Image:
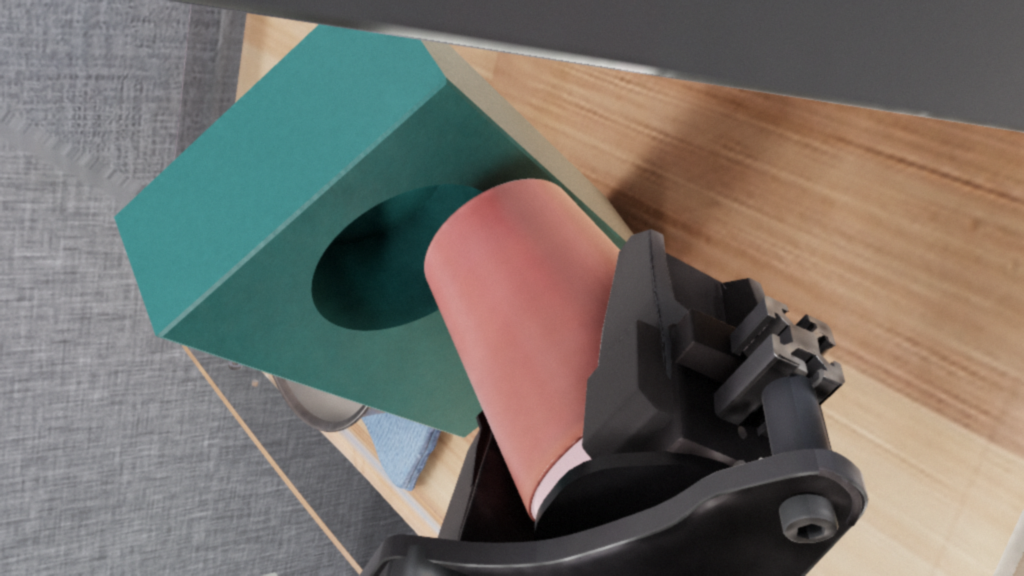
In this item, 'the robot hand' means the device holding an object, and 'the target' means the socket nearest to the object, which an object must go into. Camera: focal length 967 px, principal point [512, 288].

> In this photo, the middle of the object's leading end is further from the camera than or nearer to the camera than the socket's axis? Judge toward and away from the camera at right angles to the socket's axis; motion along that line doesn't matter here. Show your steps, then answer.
Leading end at [497, 239], socket at [410, 261]
Gap along the axis ≈ 9.6 mm
Pushed straight in, it lands at [476, 206]
Its miss has a component of 13.9 px nearer to the camera
Scale that way ≈ 2.85 px/mm
Offset = 13.9 / 2.85 = 4.9 mm
Final answer: nearer

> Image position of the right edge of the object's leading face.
[567, 197]

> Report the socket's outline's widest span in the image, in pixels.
208

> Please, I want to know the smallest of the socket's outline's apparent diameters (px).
121

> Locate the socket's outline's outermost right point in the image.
[499, 209]

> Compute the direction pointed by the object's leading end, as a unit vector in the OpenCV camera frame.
[-0.46, -0.71, 0.53]
